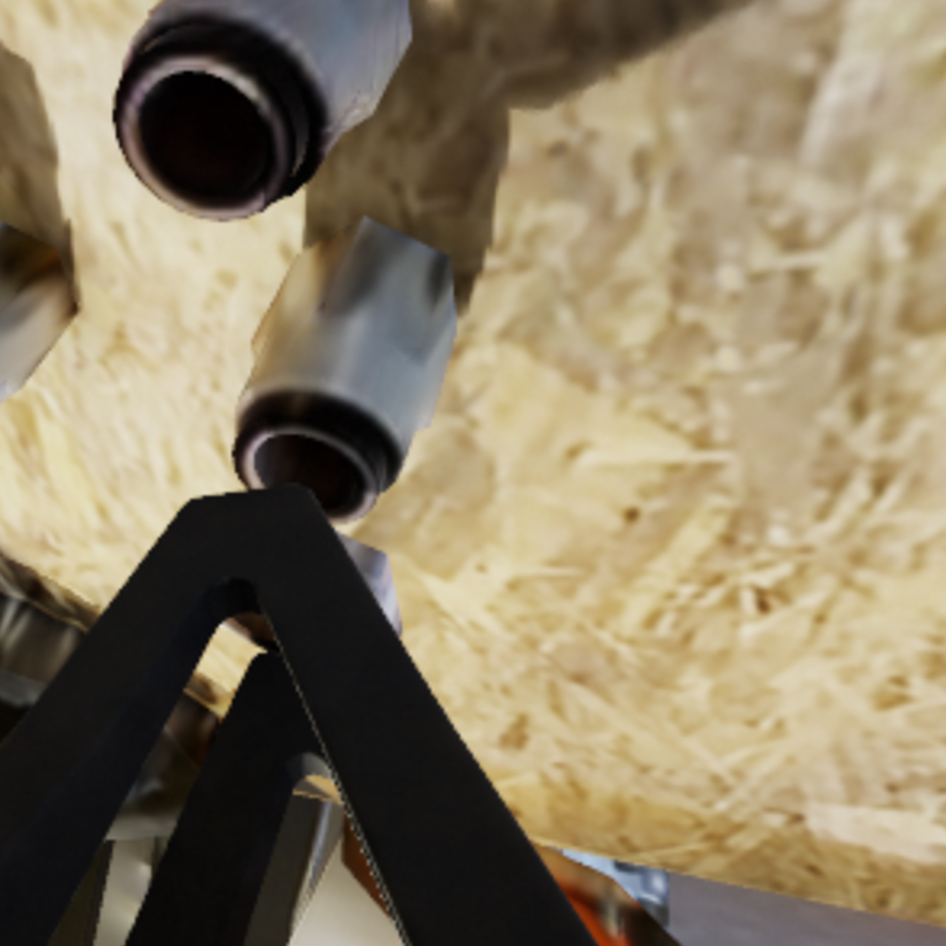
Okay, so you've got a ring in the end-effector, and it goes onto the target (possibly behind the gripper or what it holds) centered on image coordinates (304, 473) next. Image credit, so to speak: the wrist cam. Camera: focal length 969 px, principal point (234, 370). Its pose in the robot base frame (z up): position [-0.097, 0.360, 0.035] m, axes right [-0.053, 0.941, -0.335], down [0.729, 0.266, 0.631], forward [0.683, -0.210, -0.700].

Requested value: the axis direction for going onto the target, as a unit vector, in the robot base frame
[0.00, 0.00, -1.00]
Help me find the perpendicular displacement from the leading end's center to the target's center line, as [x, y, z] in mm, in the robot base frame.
[2.0, -3.9, 0.0]
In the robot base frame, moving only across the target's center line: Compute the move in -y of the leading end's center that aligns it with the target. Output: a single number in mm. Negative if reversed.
3.9
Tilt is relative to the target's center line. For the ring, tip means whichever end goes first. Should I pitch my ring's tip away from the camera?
Yes.
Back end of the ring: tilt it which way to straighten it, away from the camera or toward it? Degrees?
Toward the camera, 3°
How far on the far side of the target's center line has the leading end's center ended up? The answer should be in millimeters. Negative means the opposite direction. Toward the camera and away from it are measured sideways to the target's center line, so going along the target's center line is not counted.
-2.5
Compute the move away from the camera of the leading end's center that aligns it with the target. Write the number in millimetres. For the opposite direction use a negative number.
2.5
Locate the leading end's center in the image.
(294, 577)
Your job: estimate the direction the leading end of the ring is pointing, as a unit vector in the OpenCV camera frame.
[0.33, -0.67, 0.66]
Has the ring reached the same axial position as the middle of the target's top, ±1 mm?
No
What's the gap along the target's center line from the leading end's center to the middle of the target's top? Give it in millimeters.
18.2 mm
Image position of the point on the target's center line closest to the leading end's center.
(262, 577)
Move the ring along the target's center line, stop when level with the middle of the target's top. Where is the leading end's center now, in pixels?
(333, 472)
